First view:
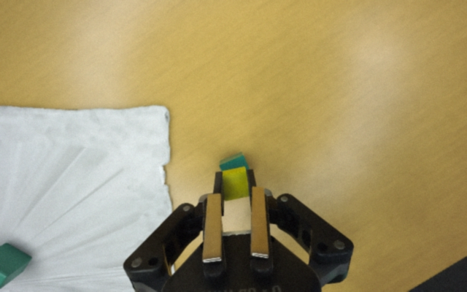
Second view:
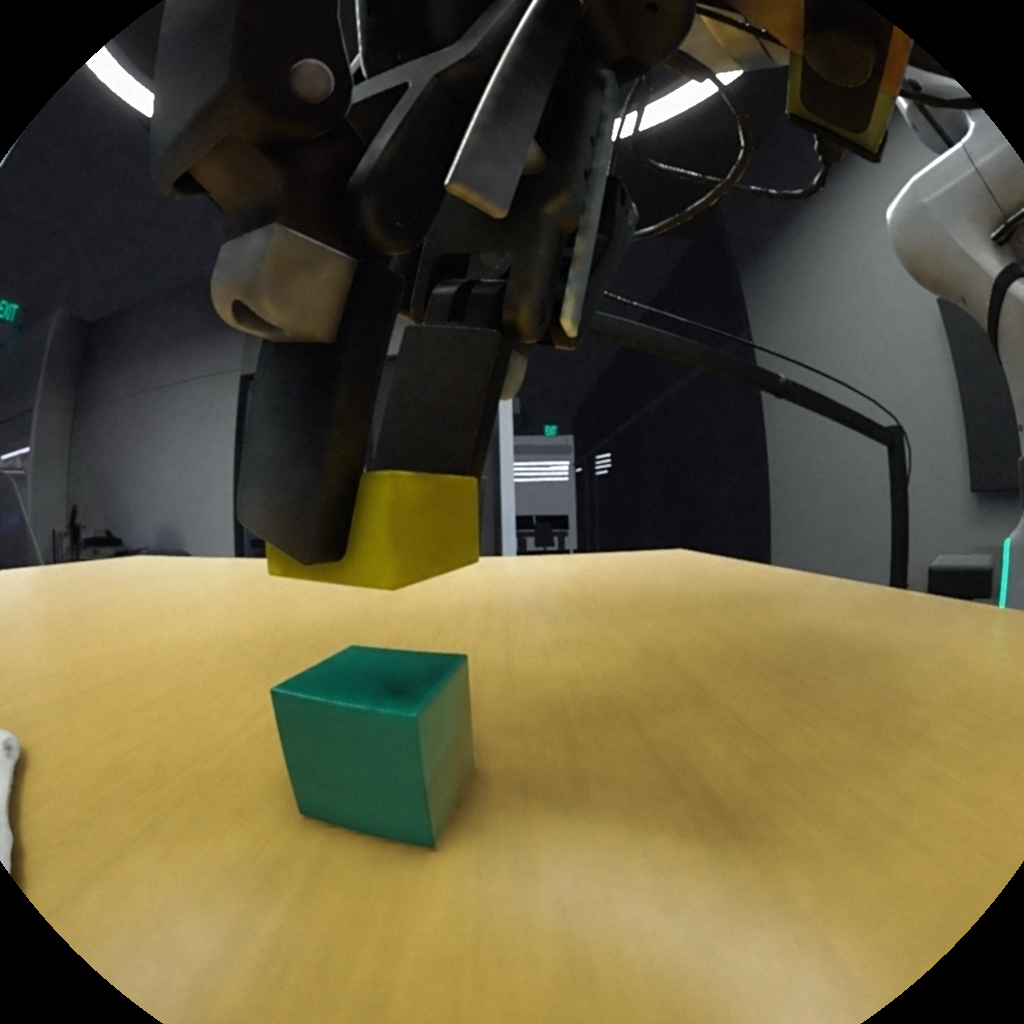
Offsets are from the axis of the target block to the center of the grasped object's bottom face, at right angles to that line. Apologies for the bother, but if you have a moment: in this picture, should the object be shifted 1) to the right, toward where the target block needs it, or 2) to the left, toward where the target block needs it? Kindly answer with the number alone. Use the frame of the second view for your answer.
2

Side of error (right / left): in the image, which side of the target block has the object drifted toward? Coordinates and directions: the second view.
Right

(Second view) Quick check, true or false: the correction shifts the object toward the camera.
False

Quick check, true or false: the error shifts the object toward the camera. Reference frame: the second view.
True

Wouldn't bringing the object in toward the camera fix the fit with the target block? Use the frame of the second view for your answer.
No

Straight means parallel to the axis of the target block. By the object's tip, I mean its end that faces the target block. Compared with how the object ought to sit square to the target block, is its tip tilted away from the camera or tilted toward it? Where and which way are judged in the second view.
Away from the camera

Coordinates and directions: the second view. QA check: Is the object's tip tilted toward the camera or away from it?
The tip is tilted 2° away from the camera.
